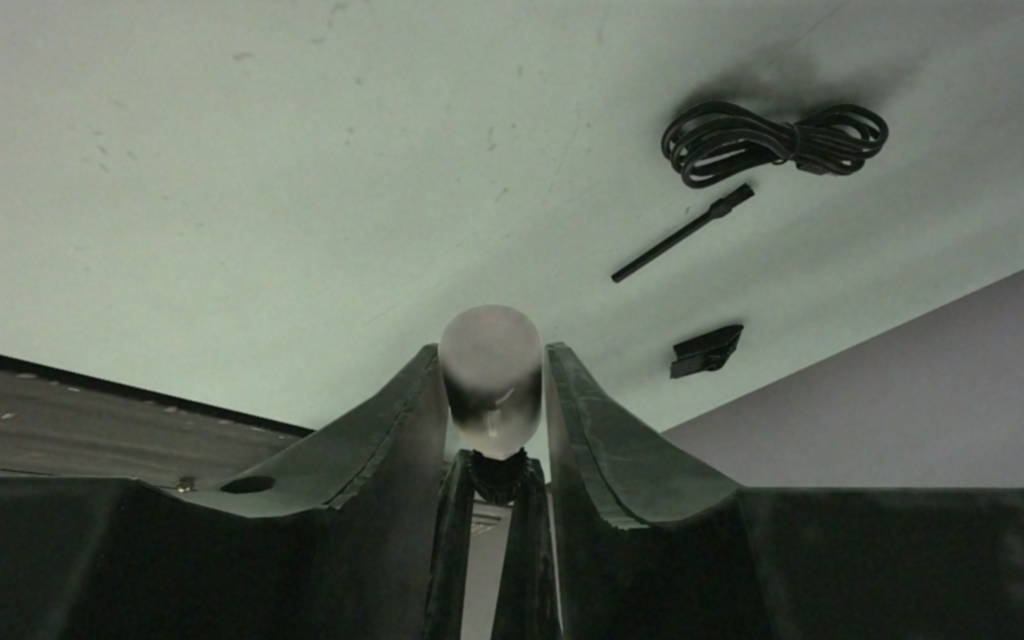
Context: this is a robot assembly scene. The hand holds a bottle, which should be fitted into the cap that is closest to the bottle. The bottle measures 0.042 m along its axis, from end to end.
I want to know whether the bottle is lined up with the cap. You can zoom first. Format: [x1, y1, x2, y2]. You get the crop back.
[390, 340, 580, 530]
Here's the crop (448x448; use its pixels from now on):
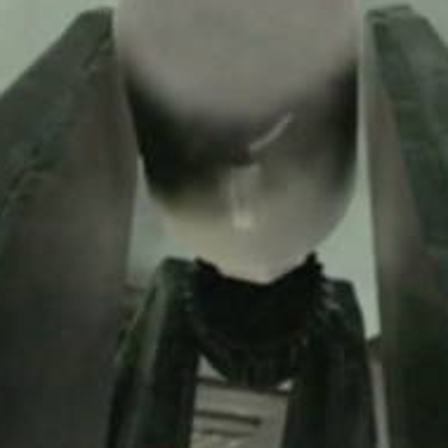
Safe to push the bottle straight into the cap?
Yes. It's lined up and straight, so push it straight in.
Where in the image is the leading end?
x=257, y=229
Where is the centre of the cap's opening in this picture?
x=257, y=286
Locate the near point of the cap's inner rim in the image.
x=260, y=345
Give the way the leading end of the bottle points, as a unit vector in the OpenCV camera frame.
[0.03, 0.58, 0.81]
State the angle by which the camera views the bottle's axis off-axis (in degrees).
25°
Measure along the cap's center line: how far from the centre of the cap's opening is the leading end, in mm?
15.5 mm
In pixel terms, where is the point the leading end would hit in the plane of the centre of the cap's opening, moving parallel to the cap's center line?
x=261, y=290
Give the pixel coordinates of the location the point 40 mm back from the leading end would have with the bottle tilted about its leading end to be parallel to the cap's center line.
x=245, y=15
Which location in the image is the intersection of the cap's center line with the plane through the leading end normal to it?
x=253, y=225
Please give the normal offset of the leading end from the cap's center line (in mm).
0.6 mm
